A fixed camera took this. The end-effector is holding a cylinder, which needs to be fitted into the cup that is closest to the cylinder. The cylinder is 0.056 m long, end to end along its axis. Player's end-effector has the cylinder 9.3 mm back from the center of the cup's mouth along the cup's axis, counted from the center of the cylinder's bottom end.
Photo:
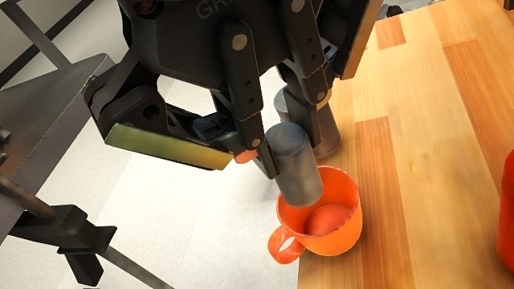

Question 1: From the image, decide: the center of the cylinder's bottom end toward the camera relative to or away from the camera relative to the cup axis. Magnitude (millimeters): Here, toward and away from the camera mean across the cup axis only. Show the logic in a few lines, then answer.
Lower end at [302, 190], cup at [315, 198]
Gap along the axis ≈ 9.3 mm
Pushed straight in, it lands at [307, 198]
Its miss has a component of 4.1 px away from the camera
Scale that way ≈ 1.16 px/mm
Offset = 4.1 / 1.16 = 3.5 mm
=> away, 3.5 mm
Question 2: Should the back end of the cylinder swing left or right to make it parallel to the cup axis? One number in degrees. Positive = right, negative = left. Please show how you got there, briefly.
Lower end at [302, 190]
50 mm back along its center line: [284, 142]
If it were straight, that would be at [275, 141]
The difference has a component of 7.4 px right
At about 1.73 px/mm, that's 7.4 / 1.73 = 4.3 mm
Its back end leans asin(4.3 / 50) = 5° that way, so its lower end points left
=> -5
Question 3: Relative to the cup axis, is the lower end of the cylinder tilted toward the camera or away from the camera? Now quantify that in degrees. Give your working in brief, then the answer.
Lower end at [302, 190]
50 mm back along its center line: [284, 142]
If it were straight, that would be at [275, 141]
The difference has a component of 4.5 px toward the camera
At about 1.13 px/mm, that's 4.5 / 1.13 = 4.0 mm
Its back end leans asin(4.0 / 50) = 5° that way, so its lower end points away from the camera
=> away, 5°
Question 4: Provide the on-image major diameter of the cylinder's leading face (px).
42 px
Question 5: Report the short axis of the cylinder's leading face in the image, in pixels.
34 px
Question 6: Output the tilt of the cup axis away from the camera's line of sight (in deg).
38°
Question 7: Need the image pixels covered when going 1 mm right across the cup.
1.5
